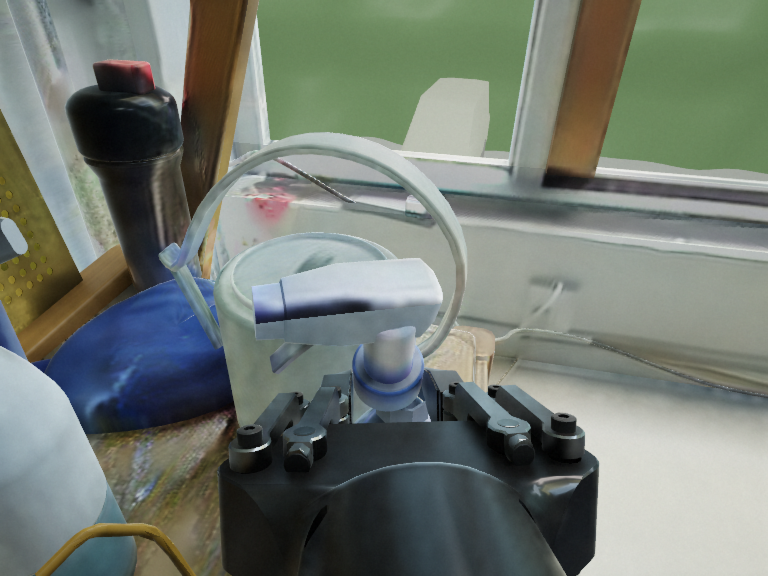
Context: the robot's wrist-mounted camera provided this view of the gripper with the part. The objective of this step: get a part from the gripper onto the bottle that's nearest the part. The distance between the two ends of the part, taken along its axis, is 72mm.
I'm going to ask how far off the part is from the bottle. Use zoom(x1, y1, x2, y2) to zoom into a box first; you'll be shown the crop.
zoom(300, 200, 550, 450)
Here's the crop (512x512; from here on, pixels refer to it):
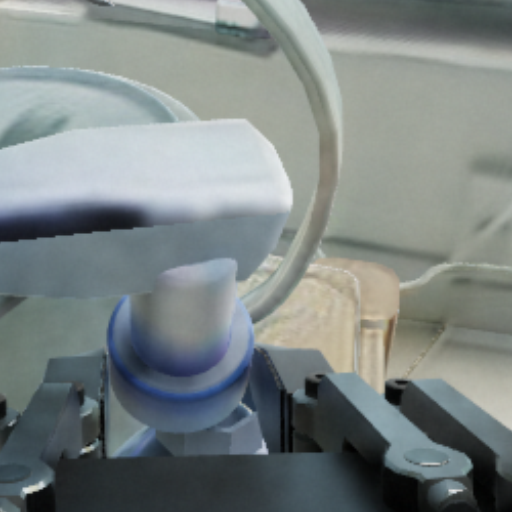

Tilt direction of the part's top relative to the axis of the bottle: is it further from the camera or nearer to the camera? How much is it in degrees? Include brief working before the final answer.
If it were straight, the part would be seen about 46° from end-on
It's seen about 29° from end-on
Its top leans 46 - 29 = 17° nearer to the camera, so its leading end points further from the camera
=> 17 deg nearer

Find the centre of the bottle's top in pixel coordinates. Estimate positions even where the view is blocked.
(212, 390)

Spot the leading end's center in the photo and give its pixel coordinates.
(179, 367)

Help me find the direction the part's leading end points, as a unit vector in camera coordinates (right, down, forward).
[-0.02, 0.63, 0.77]

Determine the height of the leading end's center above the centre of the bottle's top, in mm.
6.7

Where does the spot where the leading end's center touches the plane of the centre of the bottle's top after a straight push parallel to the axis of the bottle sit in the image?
(178, 388)

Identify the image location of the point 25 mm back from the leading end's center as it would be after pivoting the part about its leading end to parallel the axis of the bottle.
(181, 282)

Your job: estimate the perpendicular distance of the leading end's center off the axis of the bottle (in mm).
8.0
